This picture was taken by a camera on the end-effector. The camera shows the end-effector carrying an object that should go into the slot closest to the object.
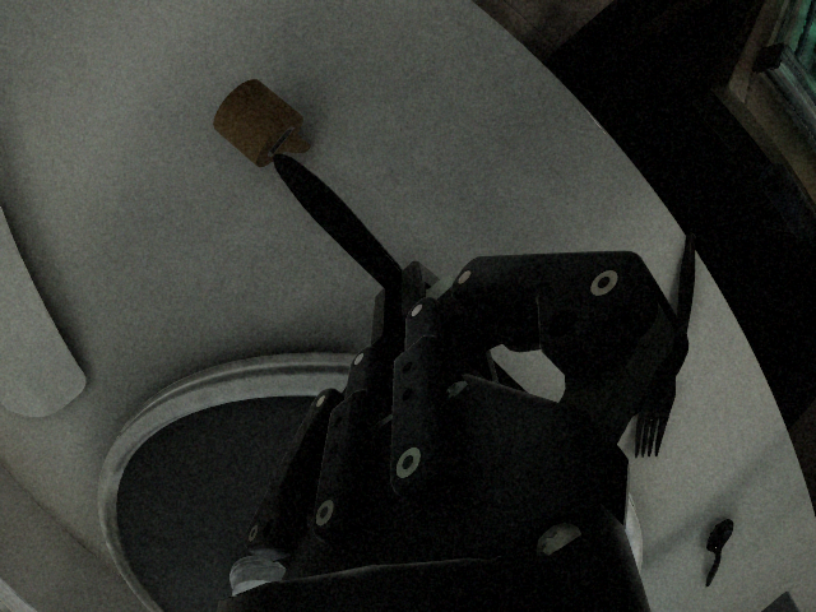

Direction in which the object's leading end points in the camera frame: [-0.69, -0.70, -0.19]
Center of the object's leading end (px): (274, 155)
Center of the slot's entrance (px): (280, 141)
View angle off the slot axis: 72 degrees
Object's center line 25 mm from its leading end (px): (317, 198)
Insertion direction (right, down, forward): [-0.74, -0.65, -0.17]
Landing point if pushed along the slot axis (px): (268, 149)
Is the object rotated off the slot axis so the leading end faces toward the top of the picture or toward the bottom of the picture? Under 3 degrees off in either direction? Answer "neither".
Up
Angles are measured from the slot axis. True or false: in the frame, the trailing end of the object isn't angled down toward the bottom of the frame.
False
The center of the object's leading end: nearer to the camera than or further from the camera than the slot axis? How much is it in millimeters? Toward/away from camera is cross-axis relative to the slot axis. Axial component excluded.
Nearer, 4.3 mm
